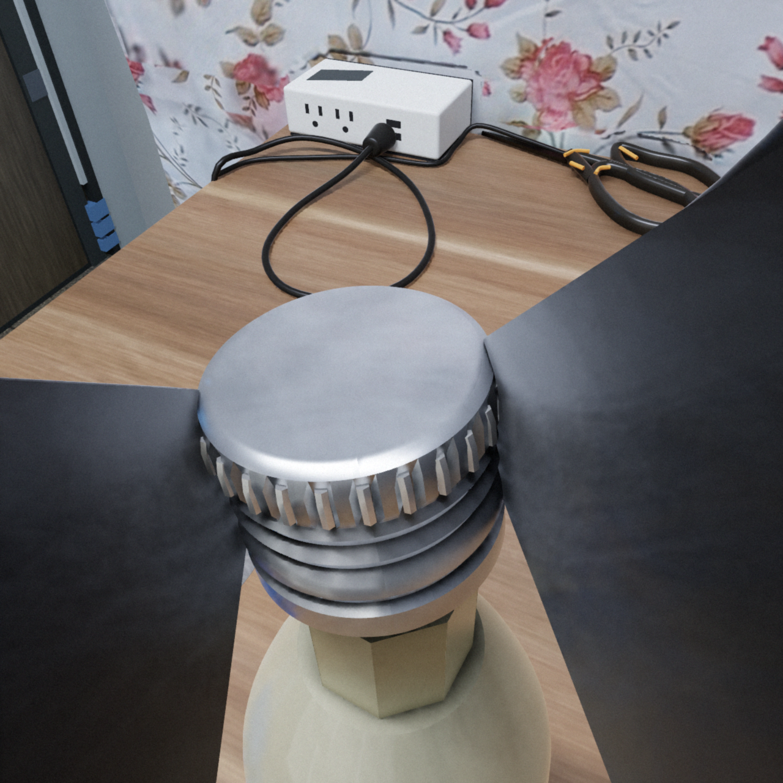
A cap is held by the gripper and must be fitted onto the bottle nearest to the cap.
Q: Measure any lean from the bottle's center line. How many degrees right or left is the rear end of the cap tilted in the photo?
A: 5° left.
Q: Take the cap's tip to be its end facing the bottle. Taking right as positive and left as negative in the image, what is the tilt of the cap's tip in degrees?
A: 5°
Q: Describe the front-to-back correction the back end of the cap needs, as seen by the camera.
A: Leaning toward the camera
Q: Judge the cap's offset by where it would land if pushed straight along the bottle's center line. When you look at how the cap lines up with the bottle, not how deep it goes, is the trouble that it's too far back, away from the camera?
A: No
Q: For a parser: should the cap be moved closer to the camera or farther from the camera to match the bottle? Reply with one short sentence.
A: It should be moved farther from the camera.
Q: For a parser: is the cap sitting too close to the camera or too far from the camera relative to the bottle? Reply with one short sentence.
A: It is too close to the camera.
